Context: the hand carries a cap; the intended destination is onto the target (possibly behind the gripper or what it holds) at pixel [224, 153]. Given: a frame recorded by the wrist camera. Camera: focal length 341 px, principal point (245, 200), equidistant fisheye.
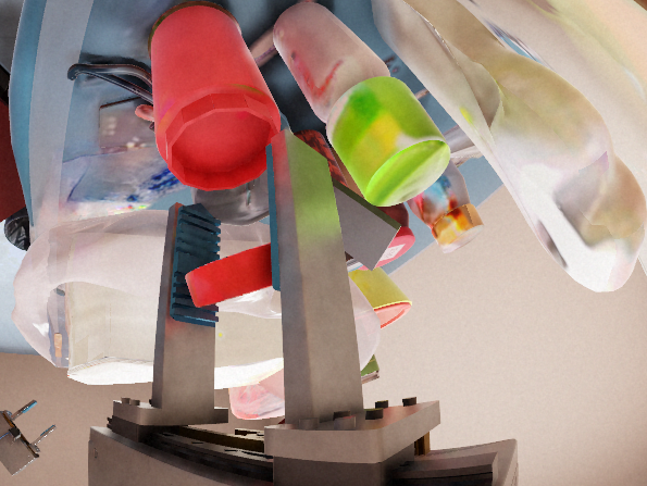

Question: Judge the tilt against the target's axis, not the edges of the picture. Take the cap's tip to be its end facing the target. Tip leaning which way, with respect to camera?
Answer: Toward the camera.

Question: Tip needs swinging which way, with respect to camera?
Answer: Away from the camera.
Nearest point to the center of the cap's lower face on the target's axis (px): (244, 227)
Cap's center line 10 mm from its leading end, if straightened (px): (257, 281)
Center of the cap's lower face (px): (250, 255)
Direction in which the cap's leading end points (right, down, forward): [-0.31, -0.92, 0.24]
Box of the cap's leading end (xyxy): [184, 231, 315, 275]

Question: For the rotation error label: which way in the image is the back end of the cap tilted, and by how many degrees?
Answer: Right, 2.6°

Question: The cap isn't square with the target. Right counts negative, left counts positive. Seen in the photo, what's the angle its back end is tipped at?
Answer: -2.6°
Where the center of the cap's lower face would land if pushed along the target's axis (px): (231, 186)
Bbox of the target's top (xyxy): [167, 107, 280, 190]

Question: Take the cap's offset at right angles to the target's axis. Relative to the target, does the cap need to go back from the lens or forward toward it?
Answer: Forward toward the lens, 19.5 mm.
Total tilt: 21.4°
